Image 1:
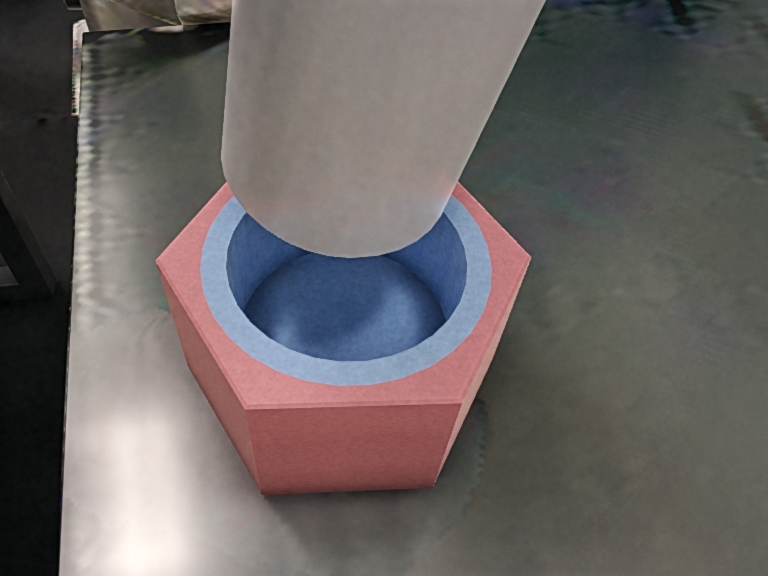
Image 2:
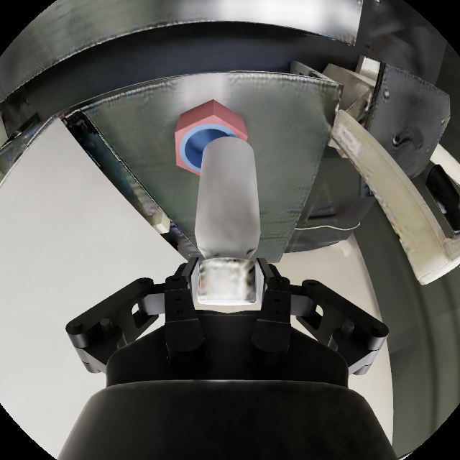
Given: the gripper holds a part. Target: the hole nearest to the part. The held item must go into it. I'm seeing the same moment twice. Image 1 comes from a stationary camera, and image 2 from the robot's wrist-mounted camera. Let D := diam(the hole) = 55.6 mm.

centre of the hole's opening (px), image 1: (348, 257)
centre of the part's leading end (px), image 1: (336, 171)
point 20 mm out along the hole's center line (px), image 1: (351, 197)
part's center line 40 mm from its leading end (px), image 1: (374, 32)
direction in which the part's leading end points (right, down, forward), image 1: [-0.24, 0.54, 0.81]
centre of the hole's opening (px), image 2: (210, 150)
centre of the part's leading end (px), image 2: (228, 154)
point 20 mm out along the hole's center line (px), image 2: (210, 161)
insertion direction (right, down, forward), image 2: [-0.07, -0.84, 0.54]
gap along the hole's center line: 8.5 mm
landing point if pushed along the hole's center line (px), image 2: (227, 149)
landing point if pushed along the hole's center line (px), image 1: (335, 196)
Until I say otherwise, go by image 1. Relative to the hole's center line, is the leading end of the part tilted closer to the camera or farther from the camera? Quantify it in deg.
farther, 3 degrees
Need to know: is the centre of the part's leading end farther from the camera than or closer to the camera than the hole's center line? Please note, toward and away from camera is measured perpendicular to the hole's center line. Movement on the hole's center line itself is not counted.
farther
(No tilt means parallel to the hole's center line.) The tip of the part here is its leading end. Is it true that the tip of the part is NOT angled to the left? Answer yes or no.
no
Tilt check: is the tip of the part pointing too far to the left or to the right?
left
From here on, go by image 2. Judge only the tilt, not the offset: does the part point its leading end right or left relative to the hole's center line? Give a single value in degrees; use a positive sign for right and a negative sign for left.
4
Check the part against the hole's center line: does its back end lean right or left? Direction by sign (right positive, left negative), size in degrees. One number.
-4
